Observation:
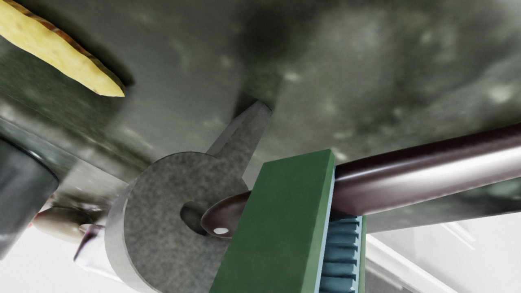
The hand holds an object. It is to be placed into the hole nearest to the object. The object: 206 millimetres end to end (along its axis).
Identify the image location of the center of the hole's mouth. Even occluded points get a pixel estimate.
(200, 218)
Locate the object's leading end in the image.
(206, 225)
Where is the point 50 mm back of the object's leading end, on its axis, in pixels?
(319, 197)
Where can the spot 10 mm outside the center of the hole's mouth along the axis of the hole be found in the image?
(211, 215)
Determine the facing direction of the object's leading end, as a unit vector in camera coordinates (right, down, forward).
[-0.82, 0.32, 0.48]
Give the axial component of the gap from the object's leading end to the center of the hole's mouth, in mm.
4.5 mm
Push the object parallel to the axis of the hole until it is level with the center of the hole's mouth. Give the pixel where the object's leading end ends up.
(201, 227)
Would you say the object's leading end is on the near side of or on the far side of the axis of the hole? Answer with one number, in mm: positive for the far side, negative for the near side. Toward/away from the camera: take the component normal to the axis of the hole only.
-0.5
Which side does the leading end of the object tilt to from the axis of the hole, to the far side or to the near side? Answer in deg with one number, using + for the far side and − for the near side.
-19.0
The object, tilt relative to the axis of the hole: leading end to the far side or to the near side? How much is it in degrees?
near side, 19.0 degrees
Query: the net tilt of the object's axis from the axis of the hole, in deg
19.1 degrees
